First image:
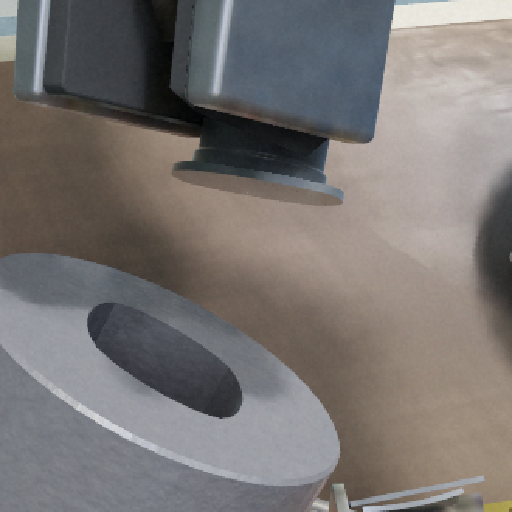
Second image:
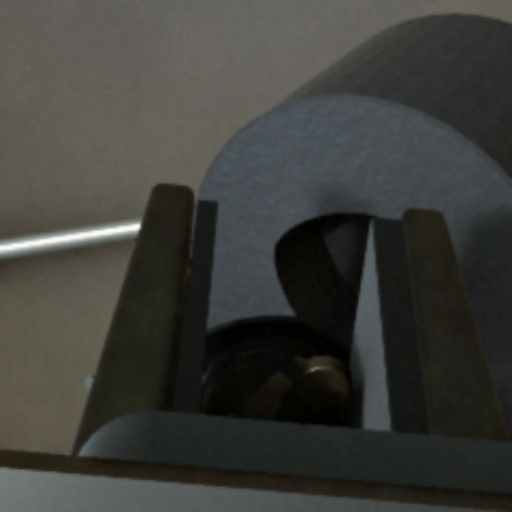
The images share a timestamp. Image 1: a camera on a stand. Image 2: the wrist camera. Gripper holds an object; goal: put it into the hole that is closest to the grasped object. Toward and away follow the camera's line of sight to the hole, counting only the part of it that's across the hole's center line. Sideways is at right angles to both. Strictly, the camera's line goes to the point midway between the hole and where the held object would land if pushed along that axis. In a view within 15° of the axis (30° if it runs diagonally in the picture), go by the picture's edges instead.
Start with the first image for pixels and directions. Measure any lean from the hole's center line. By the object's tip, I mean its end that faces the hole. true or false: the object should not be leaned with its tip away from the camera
false

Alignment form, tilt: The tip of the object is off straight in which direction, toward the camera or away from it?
The tip is off straight by 18° toward the camera.

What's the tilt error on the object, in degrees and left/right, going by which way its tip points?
17° right

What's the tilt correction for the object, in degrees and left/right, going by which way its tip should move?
17° left

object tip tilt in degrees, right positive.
17
